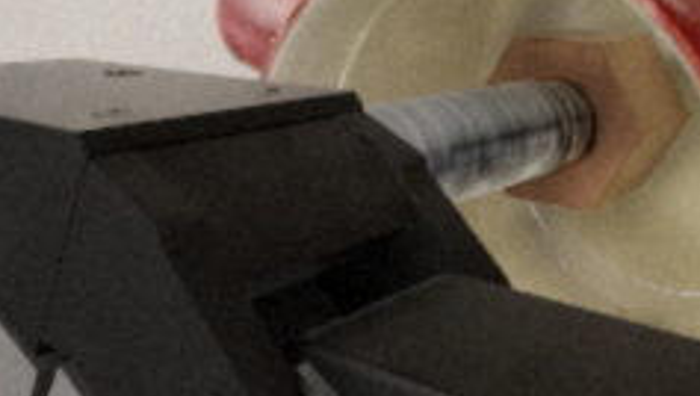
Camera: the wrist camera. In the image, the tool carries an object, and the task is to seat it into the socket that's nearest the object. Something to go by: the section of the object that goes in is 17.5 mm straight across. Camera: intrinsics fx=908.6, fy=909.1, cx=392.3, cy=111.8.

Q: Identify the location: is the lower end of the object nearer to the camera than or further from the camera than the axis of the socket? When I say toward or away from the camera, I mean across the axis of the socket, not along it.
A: nearer

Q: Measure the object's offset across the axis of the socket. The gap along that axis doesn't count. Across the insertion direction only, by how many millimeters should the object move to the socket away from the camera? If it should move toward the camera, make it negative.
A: +2 mm

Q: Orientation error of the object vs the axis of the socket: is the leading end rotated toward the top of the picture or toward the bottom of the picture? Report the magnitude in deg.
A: down, 2 degrees

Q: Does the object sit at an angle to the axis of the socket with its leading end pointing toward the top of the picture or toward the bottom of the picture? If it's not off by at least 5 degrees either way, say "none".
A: none

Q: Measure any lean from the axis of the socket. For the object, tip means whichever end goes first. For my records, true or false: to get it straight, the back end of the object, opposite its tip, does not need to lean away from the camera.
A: True

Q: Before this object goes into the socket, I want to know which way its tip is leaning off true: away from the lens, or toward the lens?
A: Toward the lens
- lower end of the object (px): (557, 121)
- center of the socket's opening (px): (550, 123)
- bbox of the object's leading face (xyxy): [523, 81, 593, 160]
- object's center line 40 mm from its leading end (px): (432, 150)
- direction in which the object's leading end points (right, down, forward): [0.64, -0.11, 0.76]
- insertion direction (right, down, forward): [0.60, -0.13, 0.79]
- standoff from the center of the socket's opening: 1 mm
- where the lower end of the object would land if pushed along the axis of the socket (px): (559, 120)
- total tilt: 3 degrees
